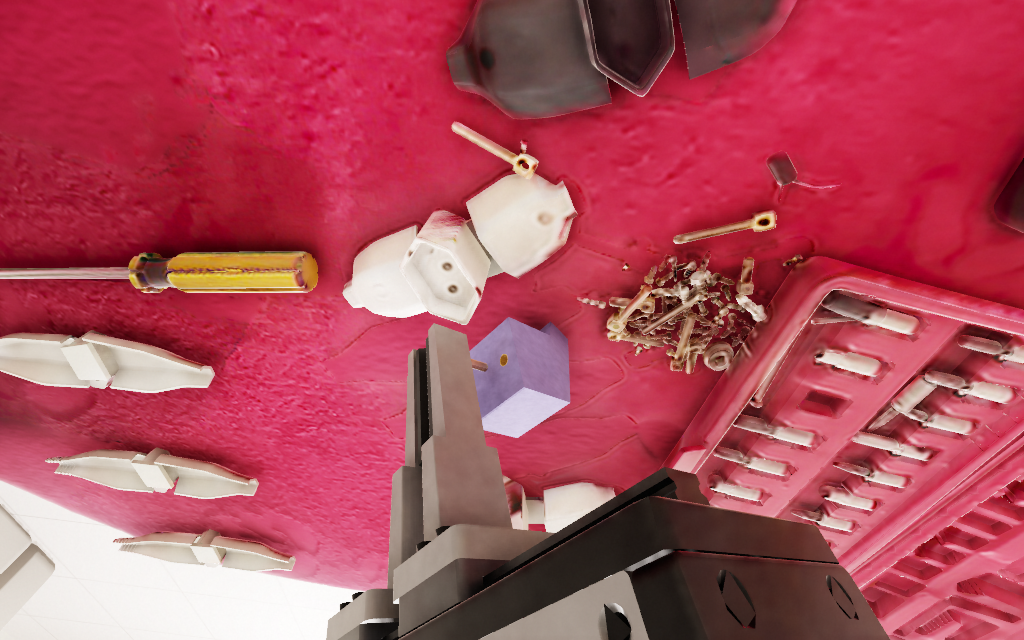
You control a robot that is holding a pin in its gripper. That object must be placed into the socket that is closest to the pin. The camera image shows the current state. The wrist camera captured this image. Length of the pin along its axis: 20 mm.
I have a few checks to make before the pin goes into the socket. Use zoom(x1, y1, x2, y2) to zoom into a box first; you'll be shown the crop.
zoom(450, 330, 550, 430)
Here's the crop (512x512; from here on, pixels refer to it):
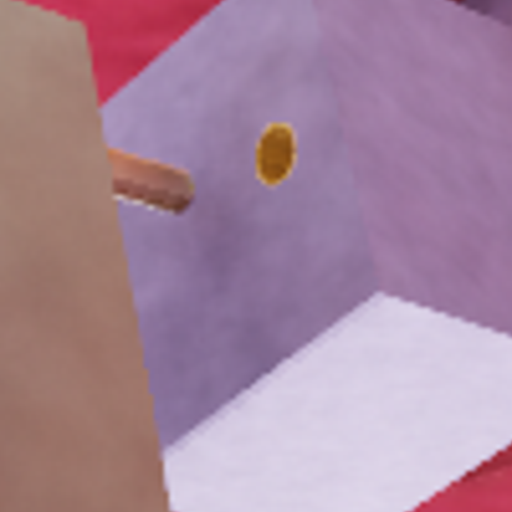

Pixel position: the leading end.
(186, 193)

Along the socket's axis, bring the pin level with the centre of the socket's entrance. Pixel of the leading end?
(206, 200)

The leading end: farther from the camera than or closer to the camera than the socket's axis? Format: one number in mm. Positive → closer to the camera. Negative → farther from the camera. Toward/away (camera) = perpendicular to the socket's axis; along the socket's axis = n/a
-6.2

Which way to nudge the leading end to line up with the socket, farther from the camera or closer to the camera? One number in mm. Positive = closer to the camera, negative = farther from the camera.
+6.2

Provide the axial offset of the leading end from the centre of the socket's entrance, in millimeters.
2.1 mm

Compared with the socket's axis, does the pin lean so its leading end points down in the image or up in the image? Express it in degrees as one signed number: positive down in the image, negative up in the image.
-4

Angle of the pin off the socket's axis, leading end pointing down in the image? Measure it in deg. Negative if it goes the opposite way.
-4

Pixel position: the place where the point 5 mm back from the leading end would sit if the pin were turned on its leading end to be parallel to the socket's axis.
(134, 175)

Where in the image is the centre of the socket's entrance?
(275, 153)

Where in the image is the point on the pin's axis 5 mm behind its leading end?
(136, 180)

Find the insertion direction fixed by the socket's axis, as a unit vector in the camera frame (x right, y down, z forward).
[0.73, 0.33, 0.60]

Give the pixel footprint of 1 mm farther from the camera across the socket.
8.2

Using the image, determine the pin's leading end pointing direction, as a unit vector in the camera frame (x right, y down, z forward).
[0.71, 0.26, 0.66]
